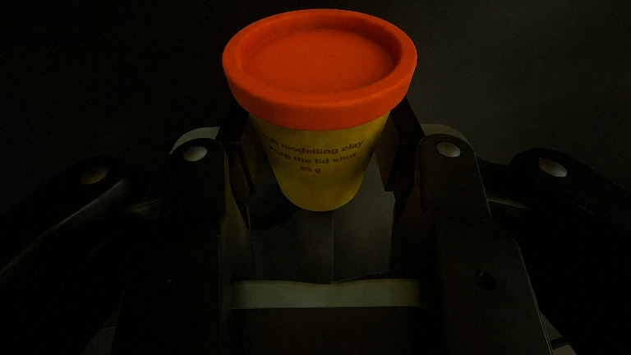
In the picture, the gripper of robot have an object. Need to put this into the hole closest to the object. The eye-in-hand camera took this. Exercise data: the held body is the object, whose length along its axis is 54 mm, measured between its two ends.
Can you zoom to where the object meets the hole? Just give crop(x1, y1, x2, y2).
crop(170, 30, 470, 330)
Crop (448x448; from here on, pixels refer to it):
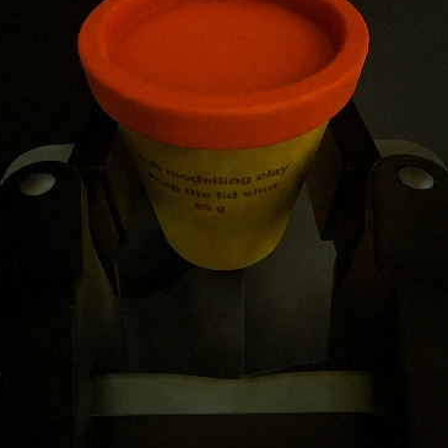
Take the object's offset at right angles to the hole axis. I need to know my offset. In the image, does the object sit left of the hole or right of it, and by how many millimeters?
Right of it, 26.4 mm
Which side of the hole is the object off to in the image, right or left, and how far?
Right, 26.4 mm
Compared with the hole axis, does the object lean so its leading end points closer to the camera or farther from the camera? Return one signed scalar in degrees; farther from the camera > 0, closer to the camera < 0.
-9
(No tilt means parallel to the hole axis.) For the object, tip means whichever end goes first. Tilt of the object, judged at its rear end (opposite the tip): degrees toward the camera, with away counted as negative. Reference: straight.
-9°
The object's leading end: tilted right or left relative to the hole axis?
Left
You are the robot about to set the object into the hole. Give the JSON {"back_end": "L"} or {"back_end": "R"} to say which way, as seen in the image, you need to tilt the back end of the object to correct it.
{"back_end": "L"}
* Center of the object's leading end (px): (223, 214)
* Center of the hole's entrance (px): (138, 230)
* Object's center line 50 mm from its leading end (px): (222, 45)
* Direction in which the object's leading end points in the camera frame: [0.02, 0.60, 0.80]
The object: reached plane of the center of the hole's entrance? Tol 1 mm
No
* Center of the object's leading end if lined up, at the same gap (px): (131, 217)
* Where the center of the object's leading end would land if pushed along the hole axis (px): (223, 227)
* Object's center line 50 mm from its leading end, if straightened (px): (219, 72)
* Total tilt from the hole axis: 9°
